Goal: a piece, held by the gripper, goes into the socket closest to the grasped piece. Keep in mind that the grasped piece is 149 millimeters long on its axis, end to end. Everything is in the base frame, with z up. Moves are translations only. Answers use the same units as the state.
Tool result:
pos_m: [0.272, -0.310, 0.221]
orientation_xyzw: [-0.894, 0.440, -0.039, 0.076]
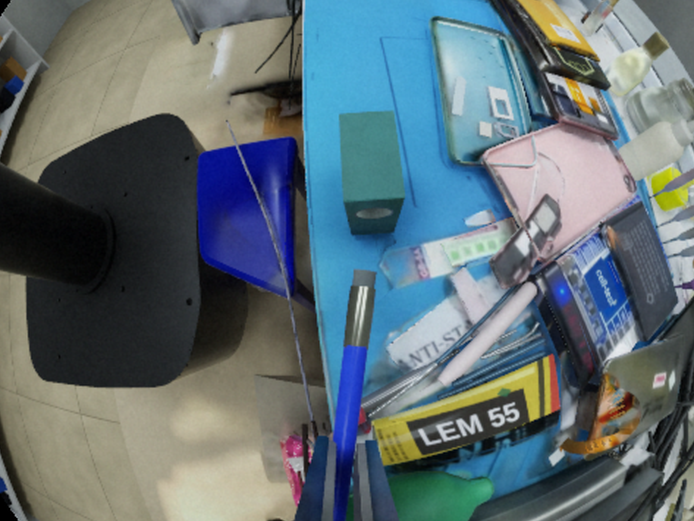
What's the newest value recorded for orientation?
[-0.894, 0.440, -0.039, 0.076]
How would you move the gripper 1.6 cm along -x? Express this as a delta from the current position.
[-0.016, 0.000, 0.000]
